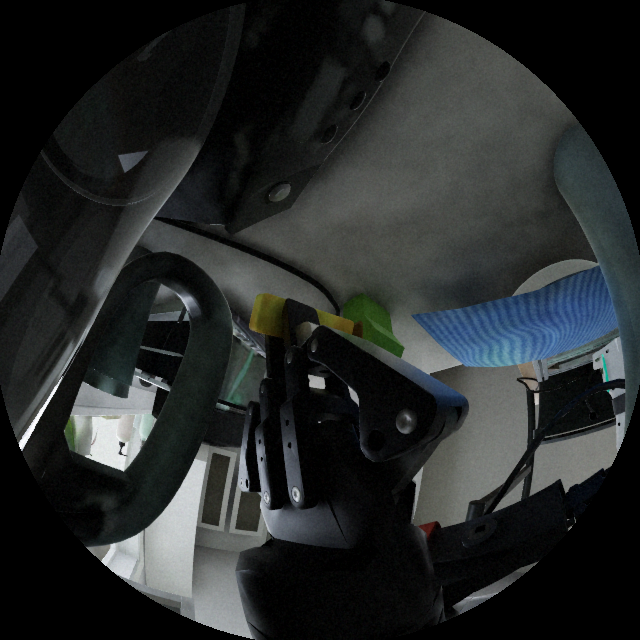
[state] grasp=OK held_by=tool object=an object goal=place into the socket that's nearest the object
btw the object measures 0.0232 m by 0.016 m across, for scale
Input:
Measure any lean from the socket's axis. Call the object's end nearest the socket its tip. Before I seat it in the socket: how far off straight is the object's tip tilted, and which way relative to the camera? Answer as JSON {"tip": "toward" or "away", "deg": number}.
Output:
{"tip": "away", "deg": 6.0}
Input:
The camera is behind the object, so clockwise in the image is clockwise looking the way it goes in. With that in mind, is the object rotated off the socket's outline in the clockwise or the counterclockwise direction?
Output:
It's rotated off in the clockwise direction.
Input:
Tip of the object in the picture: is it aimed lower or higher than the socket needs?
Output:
higher
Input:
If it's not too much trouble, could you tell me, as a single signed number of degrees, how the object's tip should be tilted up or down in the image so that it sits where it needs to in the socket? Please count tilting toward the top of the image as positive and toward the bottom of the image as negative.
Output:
-10.0°
